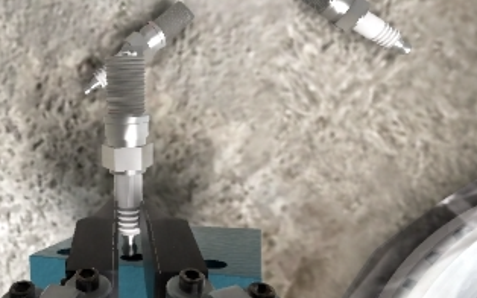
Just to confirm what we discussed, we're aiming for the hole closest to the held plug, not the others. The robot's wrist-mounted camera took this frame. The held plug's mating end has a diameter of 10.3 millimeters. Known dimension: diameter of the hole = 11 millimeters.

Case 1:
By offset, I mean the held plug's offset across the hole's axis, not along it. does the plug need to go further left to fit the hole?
no
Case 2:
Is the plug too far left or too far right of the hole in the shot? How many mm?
Left, 1.6 mm
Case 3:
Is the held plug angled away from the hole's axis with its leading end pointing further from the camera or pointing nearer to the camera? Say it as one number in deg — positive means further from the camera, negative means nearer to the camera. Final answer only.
13
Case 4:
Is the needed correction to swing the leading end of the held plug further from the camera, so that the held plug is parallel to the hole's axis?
no
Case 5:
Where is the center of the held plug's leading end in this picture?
(129, 252)
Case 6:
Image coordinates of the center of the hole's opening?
(133, 257)
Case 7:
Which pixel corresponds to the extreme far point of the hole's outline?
(133, 253)
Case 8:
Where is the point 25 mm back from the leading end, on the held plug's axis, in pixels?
(128, 193)
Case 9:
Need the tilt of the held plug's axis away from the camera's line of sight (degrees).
62
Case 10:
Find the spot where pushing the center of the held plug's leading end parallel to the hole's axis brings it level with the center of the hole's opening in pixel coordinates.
(129, 257)
